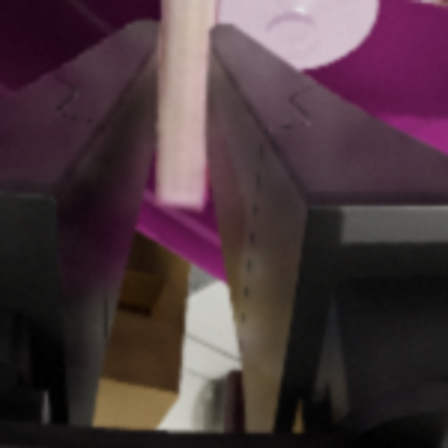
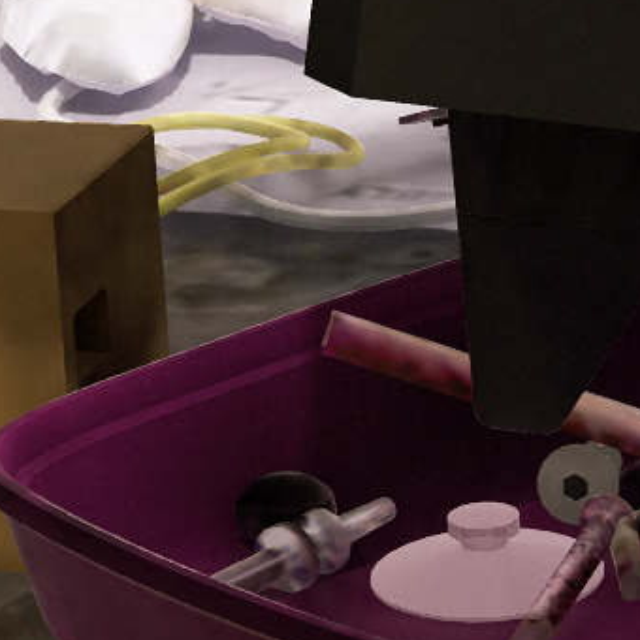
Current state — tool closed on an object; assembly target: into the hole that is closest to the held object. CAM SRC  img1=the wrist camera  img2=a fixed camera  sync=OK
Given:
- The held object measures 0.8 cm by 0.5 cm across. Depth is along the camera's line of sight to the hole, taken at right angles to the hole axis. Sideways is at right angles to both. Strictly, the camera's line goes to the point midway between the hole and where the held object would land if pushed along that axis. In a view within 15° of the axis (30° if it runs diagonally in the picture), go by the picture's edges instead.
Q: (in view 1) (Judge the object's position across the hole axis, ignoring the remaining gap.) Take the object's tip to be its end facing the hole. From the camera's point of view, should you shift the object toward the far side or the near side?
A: The far side
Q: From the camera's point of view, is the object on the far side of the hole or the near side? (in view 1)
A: The near side
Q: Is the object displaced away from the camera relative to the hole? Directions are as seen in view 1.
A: No
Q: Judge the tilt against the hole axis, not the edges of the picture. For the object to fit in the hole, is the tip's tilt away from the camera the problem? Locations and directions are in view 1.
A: No
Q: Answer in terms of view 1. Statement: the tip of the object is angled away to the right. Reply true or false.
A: true
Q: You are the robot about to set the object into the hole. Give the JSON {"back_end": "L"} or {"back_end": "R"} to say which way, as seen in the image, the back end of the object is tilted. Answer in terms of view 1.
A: {"back_end": "L"}
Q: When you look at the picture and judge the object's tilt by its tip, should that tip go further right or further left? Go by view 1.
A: The tip should go further left.
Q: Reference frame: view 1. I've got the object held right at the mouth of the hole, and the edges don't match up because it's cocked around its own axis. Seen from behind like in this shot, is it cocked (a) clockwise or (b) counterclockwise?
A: a
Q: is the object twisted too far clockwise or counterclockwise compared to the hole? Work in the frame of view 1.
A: clockwise
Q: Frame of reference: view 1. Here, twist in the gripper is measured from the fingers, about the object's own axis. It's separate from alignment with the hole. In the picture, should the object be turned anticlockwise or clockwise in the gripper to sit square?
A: anticlockwise
